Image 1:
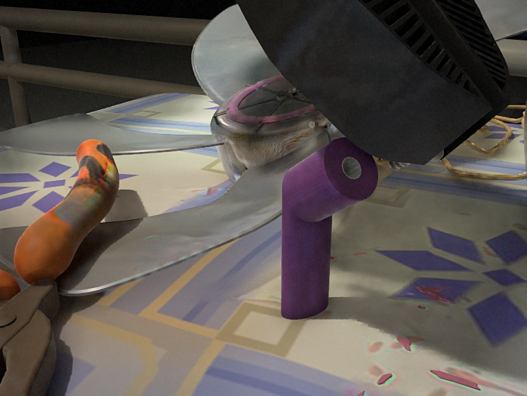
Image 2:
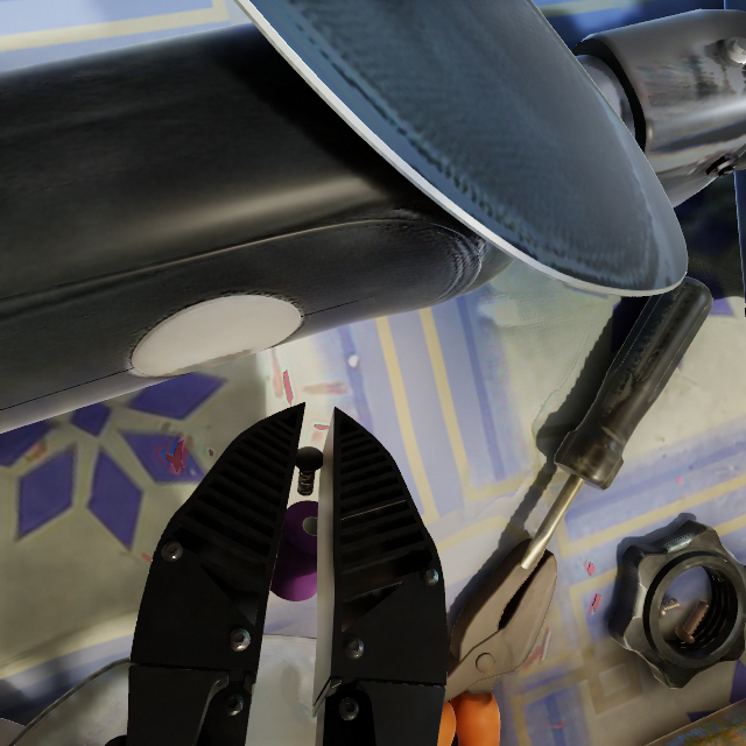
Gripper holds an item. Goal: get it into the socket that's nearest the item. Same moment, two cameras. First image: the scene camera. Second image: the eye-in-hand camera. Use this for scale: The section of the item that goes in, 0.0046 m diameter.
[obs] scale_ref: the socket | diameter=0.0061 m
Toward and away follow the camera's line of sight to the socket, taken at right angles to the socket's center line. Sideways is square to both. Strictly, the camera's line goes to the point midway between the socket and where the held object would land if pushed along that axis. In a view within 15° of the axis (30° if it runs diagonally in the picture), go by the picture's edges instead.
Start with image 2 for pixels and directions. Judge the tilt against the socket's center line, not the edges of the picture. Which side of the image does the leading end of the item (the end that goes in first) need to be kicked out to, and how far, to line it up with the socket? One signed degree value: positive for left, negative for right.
11°
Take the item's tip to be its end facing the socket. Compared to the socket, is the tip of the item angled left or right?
Right.
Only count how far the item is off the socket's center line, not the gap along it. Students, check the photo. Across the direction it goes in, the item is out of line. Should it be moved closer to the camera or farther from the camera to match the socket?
Closer
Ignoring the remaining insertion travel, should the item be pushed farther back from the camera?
No.
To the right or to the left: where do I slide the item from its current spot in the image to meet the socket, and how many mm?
To the right, 5.9 mm
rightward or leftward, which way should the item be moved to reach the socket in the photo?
rightward
